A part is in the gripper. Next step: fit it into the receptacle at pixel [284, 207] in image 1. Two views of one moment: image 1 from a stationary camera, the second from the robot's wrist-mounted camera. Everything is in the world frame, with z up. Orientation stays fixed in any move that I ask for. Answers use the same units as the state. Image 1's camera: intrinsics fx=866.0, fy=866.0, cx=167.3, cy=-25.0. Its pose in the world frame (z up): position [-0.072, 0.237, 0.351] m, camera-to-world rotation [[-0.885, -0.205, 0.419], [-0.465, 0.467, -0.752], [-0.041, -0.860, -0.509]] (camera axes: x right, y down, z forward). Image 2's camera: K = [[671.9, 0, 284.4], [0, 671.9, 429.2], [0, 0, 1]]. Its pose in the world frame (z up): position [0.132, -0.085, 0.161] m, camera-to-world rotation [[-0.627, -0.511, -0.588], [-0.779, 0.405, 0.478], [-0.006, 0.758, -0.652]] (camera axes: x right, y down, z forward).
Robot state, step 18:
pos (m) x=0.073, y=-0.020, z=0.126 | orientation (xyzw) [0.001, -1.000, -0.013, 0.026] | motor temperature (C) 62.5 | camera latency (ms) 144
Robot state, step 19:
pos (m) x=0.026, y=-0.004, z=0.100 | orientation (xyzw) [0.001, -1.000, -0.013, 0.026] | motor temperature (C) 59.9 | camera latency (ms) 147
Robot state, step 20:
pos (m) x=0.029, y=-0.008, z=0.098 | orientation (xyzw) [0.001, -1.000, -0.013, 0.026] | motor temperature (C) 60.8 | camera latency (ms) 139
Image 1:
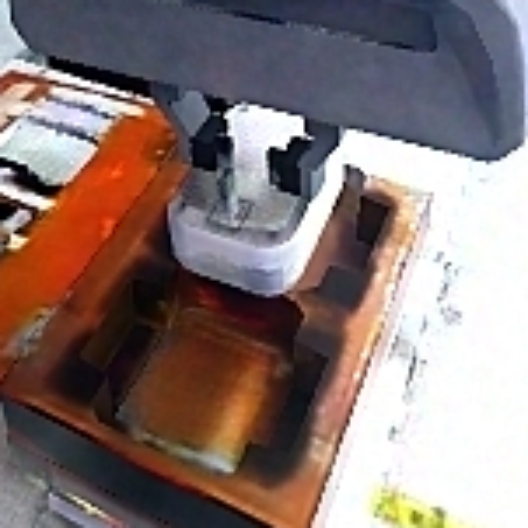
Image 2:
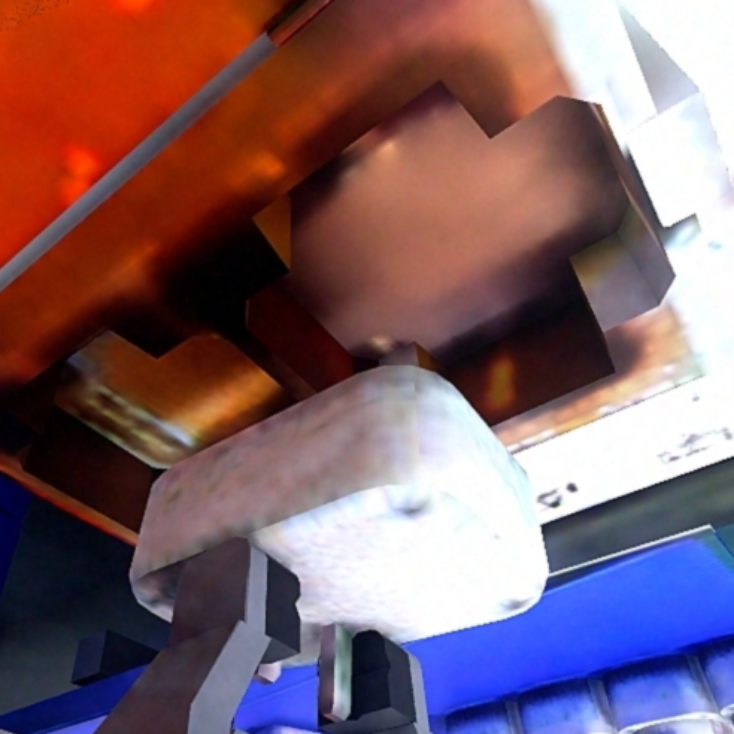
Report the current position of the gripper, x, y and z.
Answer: x=0.029, y=-0.008, z=0.098
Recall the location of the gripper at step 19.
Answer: x=0.026, y=-0.004, z=0.100
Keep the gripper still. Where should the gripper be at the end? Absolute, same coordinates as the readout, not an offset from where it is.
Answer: x=0.029, y=-0.008, z=0.098
